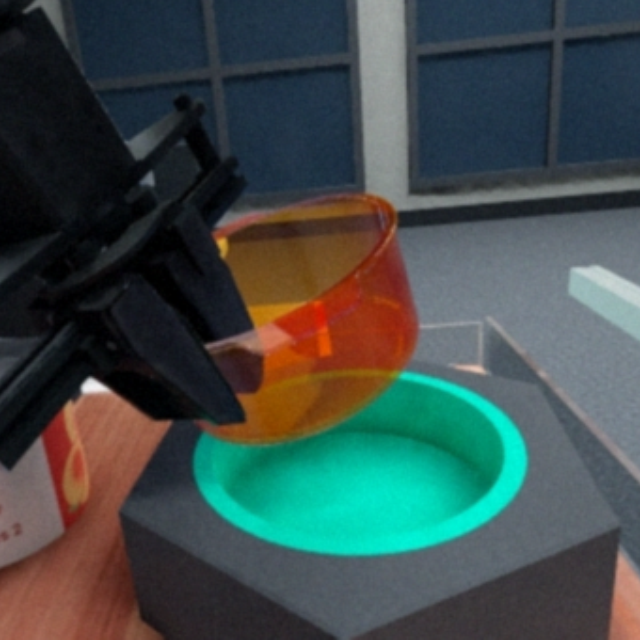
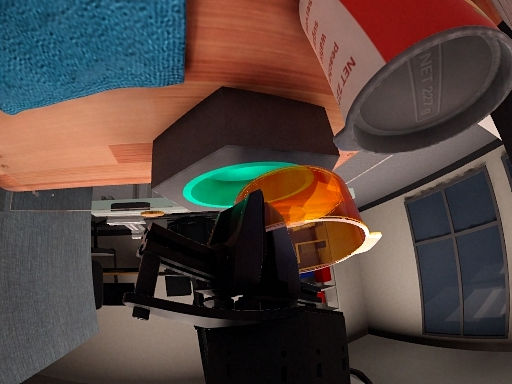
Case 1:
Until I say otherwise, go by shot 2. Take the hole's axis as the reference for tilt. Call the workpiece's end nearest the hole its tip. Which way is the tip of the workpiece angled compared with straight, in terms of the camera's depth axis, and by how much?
Away from the camera, 19.6°
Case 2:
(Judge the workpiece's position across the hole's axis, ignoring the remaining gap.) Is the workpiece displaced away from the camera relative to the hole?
No
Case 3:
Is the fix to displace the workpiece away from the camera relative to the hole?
Yes
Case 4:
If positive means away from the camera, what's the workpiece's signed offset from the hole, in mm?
-2.8 mm
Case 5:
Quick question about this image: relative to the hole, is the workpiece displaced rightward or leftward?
It's displaced rightward.
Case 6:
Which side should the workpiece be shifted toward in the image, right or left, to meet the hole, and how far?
Left, 27.5 mm
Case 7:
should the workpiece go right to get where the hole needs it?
no
